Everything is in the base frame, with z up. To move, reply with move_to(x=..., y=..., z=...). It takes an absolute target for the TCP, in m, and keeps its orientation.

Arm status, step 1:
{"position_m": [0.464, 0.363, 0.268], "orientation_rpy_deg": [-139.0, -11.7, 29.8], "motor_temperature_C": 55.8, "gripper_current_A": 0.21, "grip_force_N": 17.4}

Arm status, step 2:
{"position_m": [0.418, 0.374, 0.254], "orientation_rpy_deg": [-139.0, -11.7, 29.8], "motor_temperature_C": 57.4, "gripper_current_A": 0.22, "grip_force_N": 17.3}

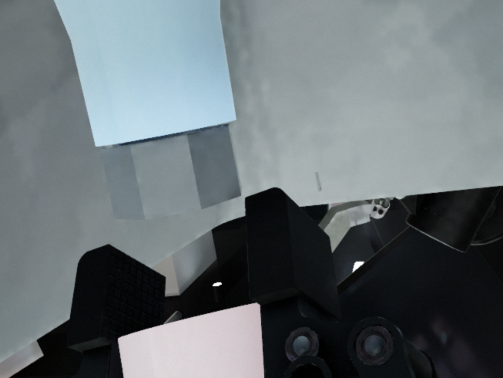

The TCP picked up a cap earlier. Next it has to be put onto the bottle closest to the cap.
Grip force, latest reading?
17.3 N
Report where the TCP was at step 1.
[0.464, 0.363, 0.268]
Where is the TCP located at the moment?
[0.418, 0.374, 0.254]
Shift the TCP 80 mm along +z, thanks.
move_to(x=0.418, y=0.374, z=0.334)
